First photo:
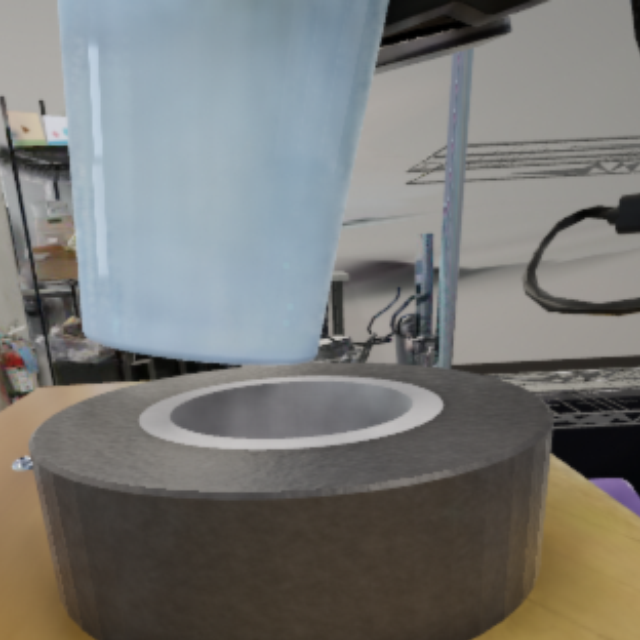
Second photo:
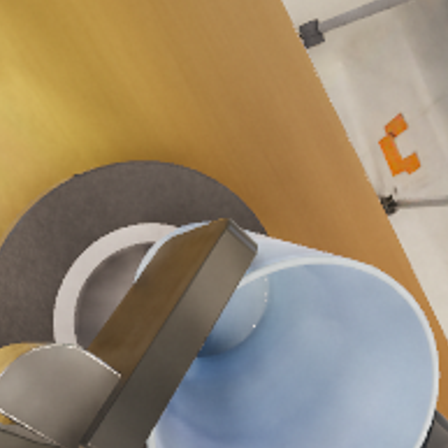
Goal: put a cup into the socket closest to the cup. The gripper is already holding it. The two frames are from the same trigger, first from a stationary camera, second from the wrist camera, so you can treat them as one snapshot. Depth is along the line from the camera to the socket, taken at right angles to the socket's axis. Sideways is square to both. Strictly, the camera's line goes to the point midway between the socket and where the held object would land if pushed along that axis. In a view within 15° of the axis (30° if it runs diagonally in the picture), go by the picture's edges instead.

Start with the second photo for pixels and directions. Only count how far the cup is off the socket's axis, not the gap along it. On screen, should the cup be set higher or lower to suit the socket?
lower
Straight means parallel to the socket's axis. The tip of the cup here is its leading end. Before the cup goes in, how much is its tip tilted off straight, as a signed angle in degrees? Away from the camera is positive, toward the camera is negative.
+2°
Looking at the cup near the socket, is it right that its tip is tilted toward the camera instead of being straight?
No
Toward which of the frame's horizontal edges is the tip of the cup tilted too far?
Toward the top edge
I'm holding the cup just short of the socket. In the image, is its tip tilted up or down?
Up
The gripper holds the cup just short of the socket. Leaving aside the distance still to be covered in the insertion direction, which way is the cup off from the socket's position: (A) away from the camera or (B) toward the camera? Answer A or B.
A
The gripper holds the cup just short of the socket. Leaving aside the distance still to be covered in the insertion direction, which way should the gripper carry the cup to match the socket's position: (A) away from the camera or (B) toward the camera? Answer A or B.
B
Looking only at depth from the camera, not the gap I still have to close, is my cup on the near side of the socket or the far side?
It's on the far side.
